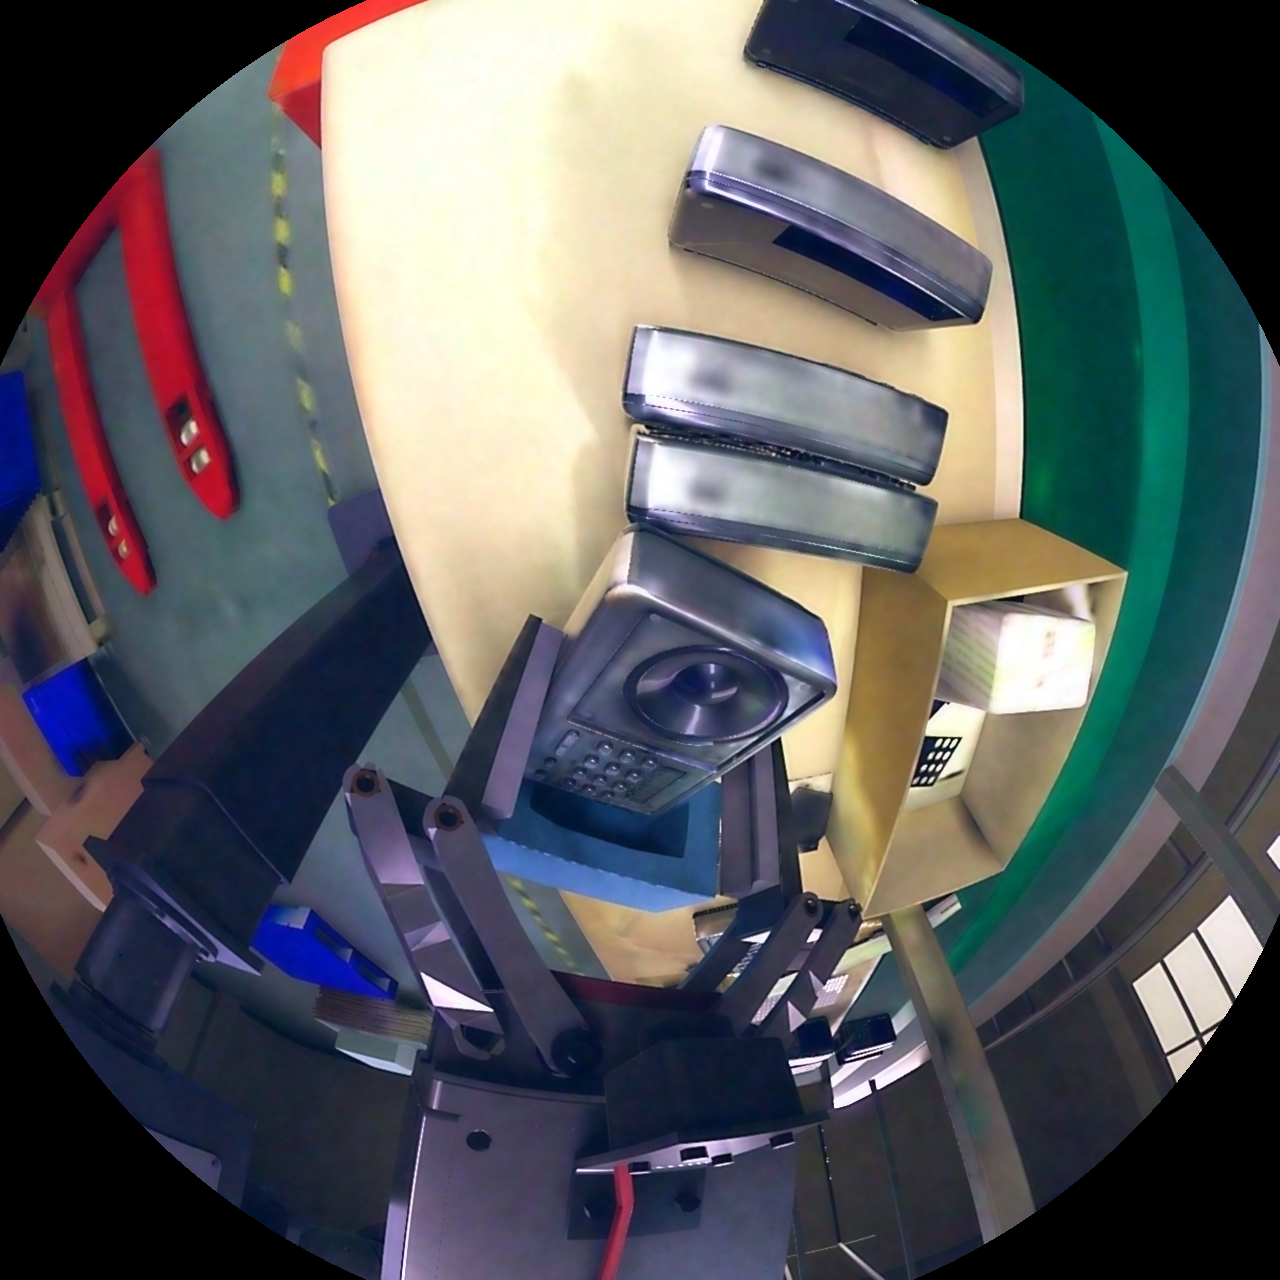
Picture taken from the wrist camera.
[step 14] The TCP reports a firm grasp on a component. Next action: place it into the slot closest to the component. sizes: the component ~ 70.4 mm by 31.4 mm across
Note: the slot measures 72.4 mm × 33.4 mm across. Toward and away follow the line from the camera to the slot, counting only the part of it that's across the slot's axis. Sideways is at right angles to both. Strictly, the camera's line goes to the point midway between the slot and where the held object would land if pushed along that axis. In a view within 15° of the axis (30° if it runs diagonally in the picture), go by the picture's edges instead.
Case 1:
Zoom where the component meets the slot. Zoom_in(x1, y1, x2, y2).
zoom_in(320, 590, 820, 1090)
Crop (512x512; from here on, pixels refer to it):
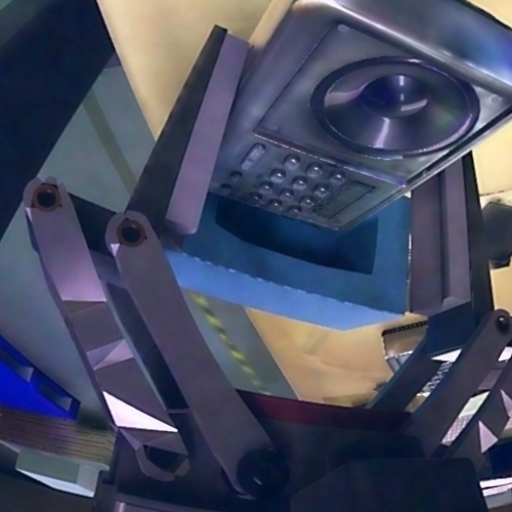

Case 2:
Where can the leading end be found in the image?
[271, 182]

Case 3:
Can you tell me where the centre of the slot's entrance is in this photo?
[303, 221]

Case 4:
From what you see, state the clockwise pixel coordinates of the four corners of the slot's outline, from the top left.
[231, 156], [379, 211], [373, 280], [210, 229]

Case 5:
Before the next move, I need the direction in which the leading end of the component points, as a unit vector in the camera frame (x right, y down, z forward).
[-0.45, 0.58, 0.68]

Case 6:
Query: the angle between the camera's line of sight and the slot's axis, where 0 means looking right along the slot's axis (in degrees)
32

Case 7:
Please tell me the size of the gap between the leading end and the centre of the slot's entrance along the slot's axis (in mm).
1.3

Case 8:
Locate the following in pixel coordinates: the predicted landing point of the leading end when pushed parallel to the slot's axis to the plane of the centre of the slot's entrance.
[270, 183]

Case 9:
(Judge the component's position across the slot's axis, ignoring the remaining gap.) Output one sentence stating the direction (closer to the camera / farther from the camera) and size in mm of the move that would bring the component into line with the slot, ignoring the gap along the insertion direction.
Move it 1.1 mm farther from the camera.

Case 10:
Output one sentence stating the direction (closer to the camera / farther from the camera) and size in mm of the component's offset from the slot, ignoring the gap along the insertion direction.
The component is 1.1 mm closer to the camera.

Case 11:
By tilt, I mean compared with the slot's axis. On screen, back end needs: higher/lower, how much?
Lower, 2°

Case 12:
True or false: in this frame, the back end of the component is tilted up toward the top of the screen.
True

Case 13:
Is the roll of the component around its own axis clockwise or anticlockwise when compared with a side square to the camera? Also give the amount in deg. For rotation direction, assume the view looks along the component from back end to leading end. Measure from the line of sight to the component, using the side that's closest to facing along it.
30° anticlockwise

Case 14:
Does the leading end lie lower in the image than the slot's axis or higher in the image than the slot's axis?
higher

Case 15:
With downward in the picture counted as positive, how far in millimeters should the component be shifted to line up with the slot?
+20.7 mm

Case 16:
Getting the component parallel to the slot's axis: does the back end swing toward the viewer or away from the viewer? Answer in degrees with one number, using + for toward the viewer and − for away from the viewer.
0

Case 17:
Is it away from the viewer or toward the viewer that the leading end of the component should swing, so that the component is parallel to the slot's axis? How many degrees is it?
0°

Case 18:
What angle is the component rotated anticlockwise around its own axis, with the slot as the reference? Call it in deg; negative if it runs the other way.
2

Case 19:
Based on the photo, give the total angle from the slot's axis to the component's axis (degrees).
2
